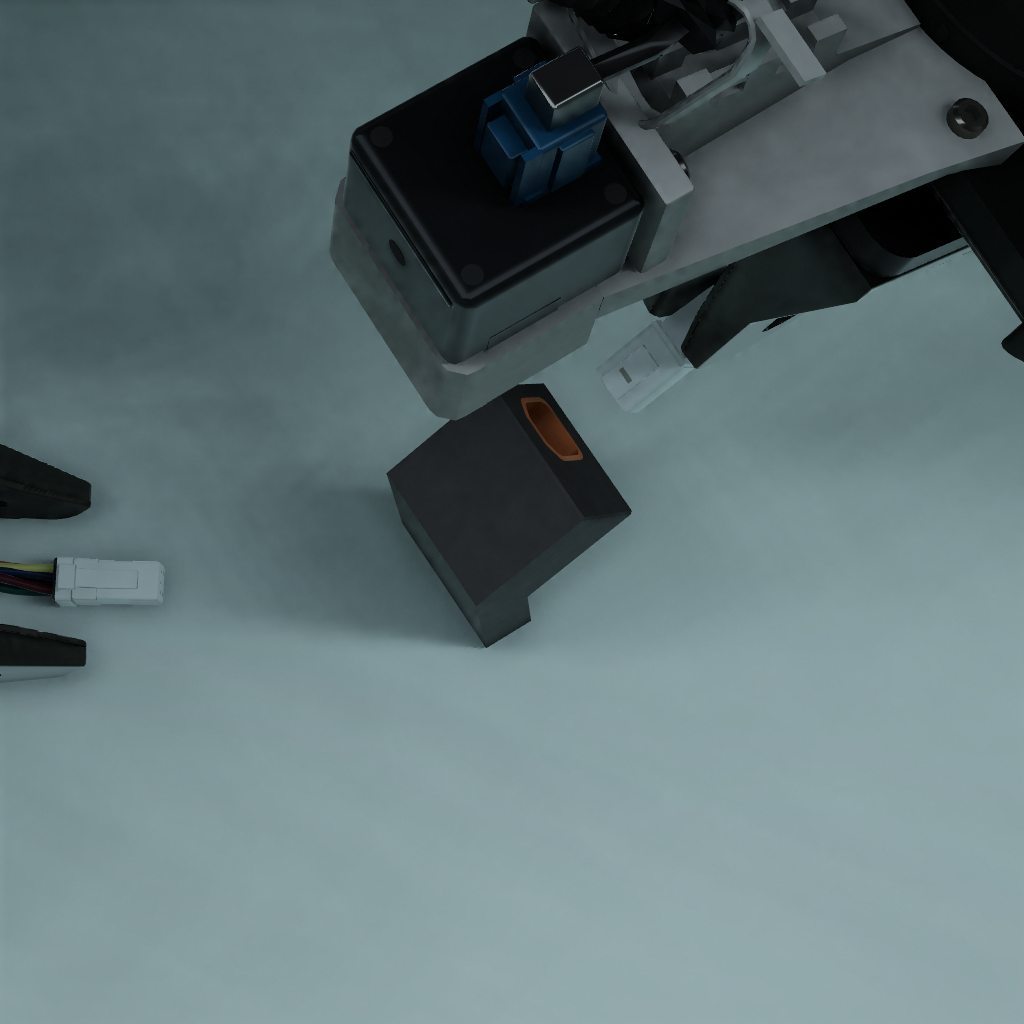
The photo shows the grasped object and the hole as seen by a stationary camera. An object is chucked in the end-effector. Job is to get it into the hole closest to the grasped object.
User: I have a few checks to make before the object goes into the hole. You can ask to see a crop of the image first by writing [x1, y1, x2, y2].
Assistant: [510, 290, 730, 510]
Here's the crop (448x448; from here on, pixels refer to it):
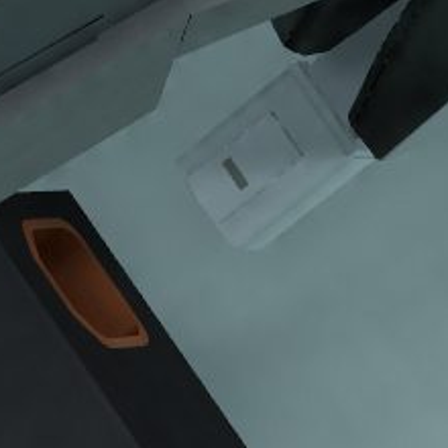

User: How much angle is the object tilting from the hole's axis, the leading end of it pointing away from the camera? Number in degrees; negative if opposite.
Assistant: -1

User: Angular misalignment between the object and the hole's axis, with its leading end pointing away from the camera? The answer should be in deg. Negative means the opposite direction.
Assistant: -1

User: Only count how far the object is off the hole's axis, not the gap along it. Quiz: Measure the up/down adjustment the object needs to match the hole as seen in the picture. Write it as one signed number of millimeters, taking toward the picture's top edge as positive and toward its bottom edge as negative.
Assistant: +2 mm

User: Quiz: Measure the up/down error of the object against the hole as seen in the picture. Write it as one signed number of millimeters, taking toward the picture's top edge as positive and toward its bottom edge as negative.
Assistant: -2 mm

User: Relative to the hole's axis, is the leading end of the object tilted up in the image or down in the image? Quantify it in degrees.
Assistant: Up, 1°
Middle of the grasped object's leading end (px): (218, 203)
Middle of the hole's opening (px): (85, 282)
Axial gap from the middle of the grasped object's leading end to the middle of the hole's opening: 14 mm
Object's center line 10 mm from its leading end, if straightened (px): (304, 133)
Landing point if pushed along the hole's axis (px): (97, 303)
